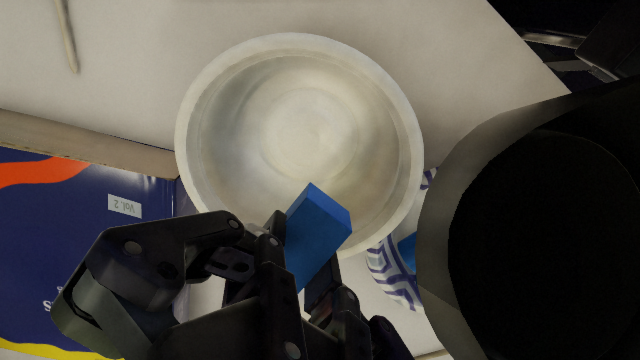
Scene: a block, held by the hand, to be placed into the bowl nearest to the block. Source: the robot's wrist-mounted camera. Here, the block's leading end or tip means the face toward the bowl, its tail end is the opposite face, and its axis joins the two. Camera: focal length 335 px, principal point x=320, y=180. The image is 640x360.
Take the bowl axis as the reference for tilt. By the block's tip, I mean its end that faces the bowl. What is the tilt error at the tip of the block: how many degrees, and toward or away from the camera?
13° away from the camera
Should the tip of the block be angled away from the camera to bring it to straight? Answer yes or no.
no
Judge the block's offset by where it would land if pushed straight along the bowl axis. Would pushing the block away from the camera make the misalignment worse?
Yes
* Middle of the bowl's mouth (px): x=295, y=167
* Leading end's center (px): x=299, y=234
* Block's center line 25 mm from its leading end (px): x=294, y=253
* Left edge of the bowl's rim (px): x=186, y=136
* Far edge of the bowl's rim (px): x=273, y=252
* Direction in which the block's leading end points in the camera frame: [0.03, -0.25, 0.97]
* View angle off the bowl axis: 26°
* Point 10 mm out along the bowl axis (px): x=293, y=174
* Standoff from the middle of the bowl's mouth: 0.0255 m
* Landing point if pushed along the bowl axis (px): x=304, y=211
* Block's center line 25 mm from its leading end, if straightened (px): x=292, y=261
